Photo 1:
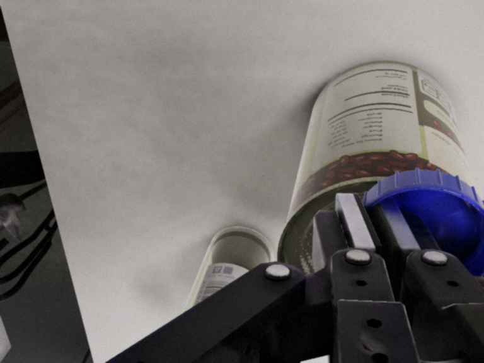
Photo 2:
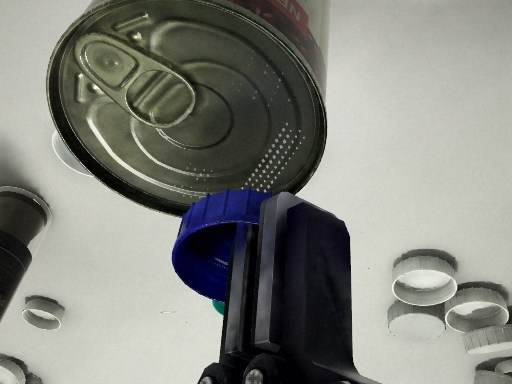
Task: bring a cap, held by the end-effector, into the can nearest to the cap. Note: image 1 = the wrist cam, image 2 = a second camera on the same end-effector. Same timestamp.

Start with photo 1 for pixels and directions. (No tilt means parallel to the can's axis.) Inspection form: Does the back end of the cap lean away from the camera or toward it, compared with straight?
The back end leans 2° toward the camera.
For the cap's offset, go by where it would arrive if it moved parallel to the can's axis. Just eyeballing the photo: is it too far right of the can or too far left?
It's too far right.
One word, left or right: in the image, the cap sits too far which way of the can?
right
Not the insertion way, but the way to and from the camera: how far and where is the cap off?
29.7 mm too close to the camera
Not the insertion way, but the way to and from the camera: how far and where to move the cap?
29.7 mm farther from the camera
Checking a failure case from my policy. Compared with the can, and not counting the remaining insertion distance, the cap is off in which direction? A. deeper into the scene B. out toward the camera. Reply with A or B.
B
